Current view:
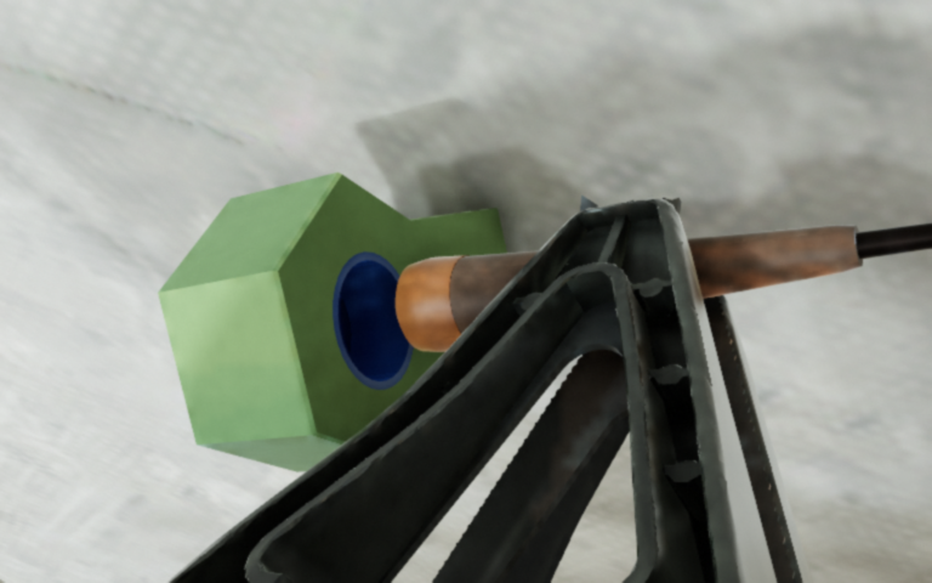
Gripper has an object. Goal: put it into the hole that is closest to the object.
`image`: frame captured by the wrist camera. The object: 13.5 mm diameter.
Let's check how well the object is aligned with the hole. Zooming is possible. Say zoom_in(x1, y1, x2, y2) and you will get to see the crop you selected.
zoom_in(300, 210, 560, 470)
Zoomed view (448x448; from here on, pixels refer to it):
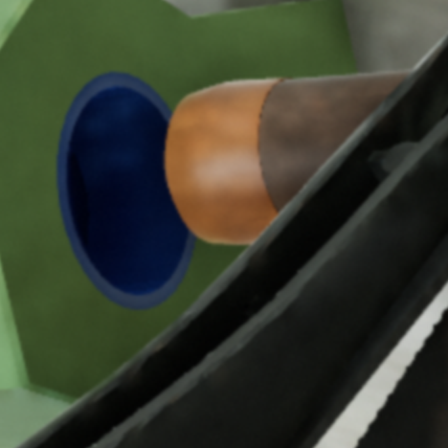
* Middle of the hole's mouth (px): [131, 190]
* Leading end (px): [191, 169]
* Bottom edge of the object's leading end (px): [201, 240]
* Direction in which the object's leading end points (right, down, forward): [-0.86, 0.12, 0.50]
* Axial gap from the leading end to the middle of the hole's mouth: 7.6 mm
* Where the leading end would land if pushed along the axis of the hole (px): [118, 180]
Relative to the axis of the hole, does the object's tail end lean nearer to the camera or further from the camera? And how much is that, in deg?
0°
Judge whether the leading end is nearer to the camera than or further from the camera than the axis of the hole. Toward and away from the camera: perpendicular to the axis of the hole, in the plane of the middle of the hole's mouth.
Nearer
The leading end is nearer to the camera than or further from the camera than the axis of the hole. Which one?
Nearer
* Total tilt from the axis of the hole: 1°
